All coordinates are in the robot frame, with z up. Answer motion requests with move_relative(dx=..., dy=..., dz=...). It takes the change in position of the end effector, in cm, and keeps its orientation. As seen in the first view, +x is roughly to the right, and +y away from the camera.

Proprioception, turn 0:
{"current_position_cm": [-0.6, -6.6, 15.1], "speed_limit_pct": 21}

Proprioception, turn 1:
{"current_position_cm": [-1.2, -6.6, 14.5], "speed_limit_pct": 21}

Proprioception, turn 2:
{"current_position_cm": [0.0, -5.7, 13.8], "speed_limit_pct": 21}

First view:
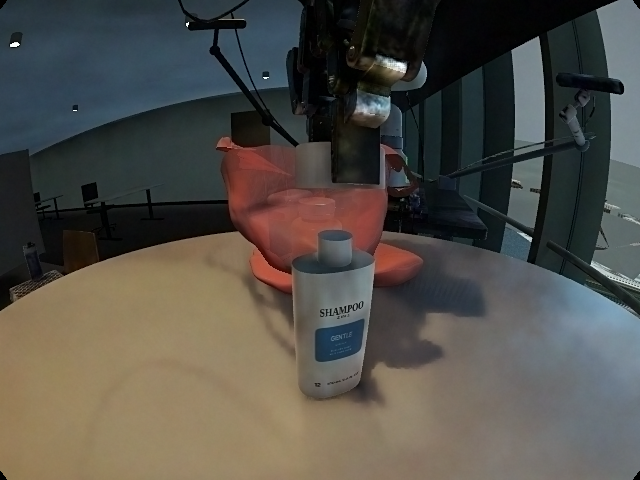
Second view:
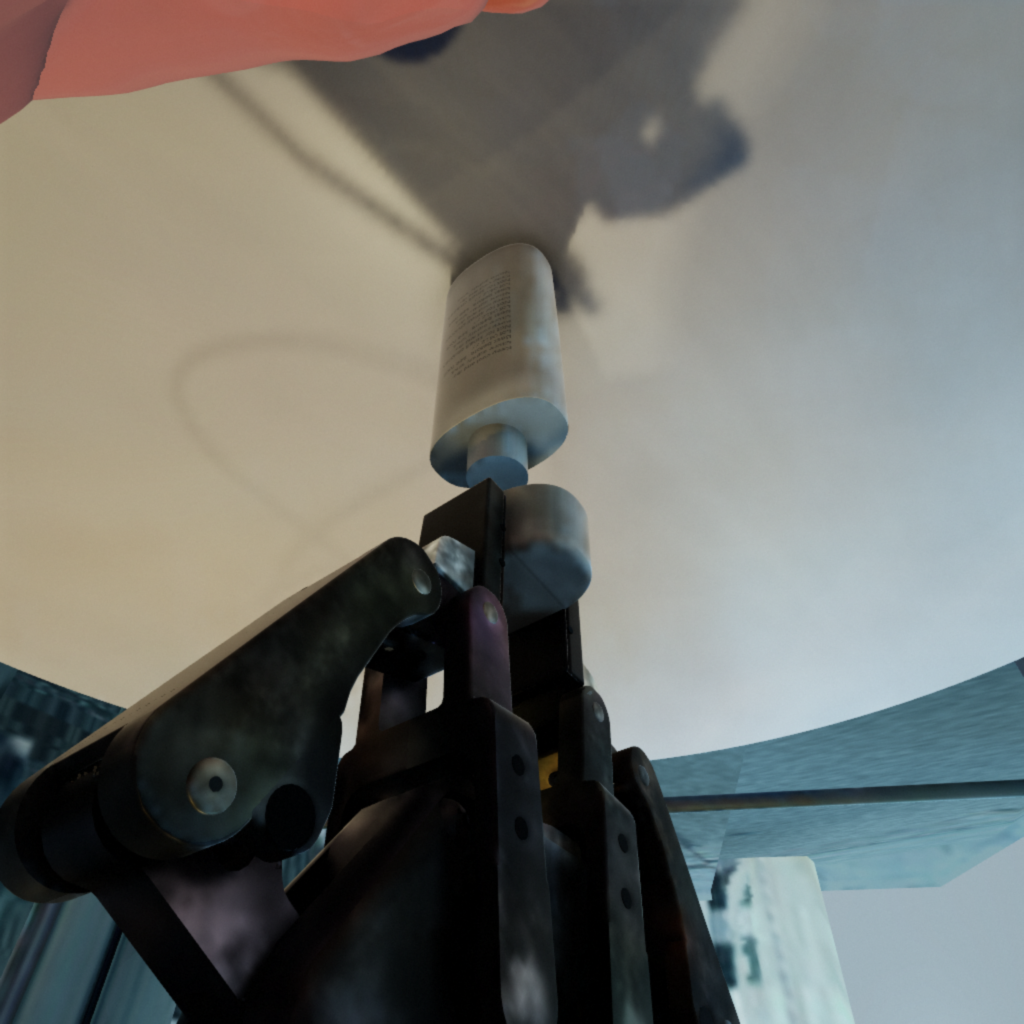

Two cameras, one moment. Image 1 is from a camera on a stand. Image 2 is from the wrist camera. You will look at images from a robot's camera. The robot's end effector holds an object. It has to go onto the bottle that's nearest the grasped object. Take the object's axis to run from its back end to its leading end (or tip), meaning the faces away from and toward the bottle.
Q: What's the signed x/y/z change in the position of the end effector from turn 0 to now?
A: [0.6, 0.9, -1.3]
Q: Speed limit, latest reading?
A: 21%
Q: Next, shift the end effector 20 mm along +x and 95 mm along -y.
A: move_relative(dx=2.0, dy=-9.5, dz=0.0)
